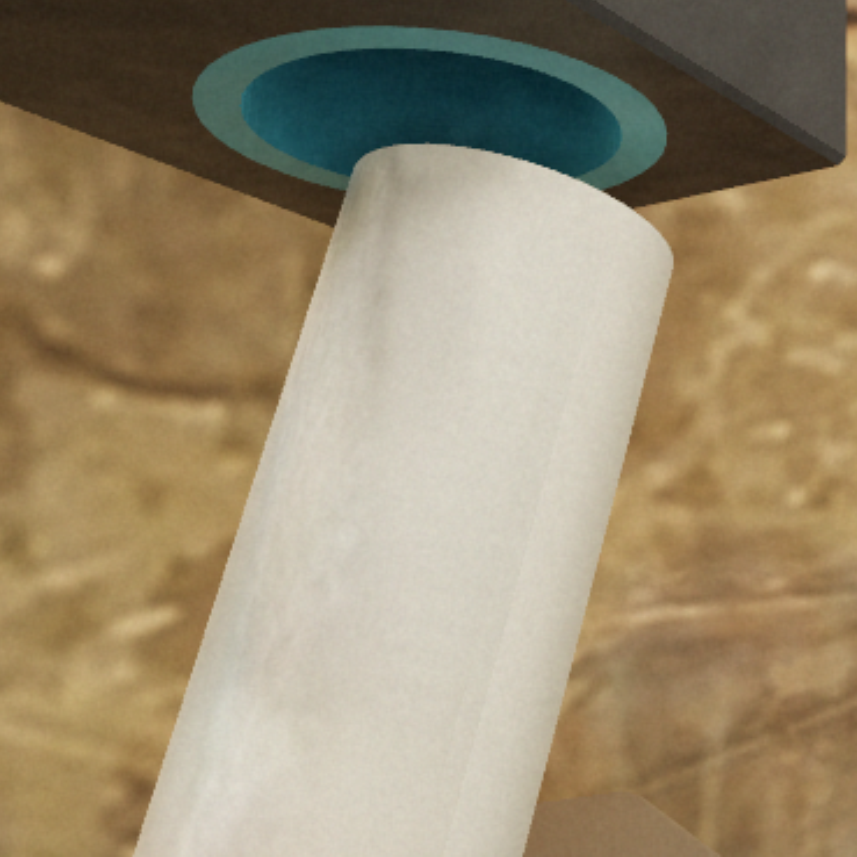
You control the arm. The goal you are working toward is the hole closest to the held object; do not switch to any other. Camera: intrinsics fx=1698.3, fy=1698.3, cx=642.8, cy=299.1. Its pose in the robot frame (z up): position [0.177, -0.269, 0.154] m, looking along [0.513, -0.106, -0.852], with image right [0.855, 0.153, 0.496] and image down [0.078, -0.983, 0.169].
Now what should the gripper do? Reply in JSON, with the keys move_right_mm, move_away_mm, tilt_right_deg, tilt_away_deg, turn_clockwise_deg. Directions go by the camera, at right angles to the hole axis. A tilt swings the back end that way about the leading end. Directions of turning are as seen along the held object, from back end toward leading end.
{"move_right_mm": -4.8, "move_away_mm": -0.1, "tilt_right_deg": 12, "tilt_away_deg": 0, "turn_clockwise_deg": 0}
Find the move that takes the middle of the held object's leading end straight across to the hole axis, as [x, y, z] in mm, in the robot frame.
[-4.4, -0.3, -1.9]
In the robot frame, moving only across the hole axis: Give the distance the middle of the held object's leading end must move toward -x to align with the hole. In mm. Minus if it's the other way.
4.4
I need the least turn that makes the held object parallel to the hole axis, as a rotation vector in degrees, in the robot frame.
[-5, 5, 10]
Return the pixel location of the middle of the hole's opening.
x=434, y=127
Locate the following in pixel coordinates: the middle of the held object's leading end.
x=515, y=217
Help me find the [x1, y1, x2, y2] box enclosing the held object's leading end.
[354, 143, 675, 281]
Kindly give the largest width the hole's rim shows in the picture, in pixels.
383
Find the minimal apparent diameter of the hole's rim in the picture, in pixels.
139
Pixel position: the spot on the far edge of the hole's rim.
x=434, y=190
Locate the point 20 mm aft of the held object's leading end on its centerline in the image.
x=413, y=571
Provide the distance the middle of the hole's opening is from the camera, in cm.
9.5 cm
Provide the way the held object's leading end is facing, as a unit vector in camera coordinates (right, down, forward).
[0.24, -0.93, 0.29]
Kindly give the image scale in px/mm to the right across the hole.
18.2
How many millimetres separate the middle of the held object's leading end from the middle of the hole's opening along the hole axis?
4.9 mm
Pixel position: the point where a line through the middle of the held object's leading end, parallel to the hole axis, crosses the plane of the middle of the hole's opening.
x=519, y=134
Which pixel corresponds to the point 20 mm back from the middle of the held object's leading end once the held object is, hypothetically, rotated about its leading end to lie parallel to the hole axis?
x=493, y=583
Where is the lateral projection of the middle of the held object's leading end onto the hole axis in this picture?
x=428, y=210
